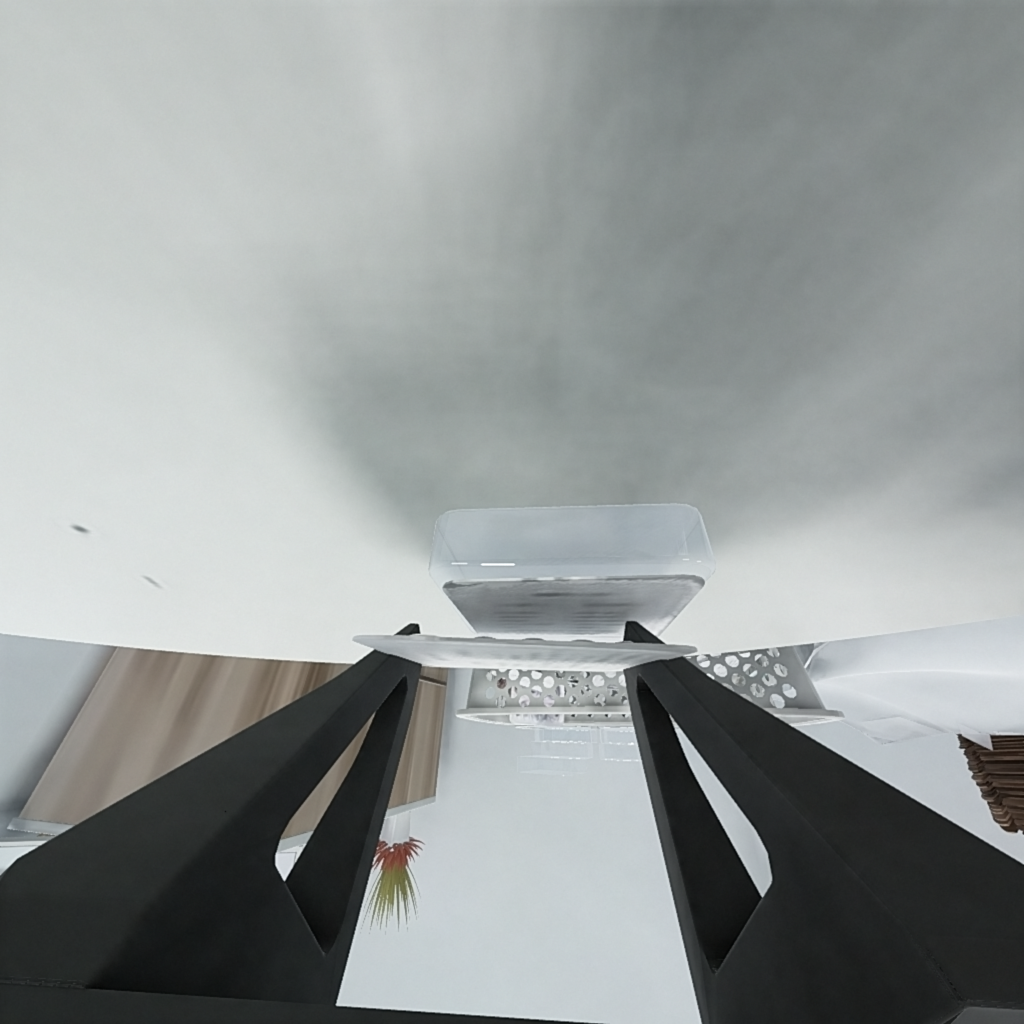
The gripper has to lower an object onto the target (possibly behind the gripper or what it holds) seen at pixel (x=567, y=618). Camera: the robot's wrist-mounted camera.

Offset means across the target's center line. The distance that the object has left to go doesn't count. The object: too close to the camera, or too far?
Too close

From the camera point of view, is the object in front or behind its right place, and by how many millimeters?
In front, 15.5 mm

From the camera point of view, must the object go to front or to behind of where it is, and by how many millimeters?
To behind, 15.5 mm

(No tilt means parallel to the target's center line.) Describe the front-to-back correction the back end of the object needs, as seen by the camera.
Leaning toward the camera

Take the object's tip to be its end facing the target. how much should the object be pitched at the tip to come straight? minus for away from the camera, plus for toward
-5°

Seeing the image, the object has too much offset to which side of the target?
The left

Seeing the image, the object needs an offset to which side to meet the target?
The right

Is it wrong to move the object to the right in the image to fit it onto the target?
No
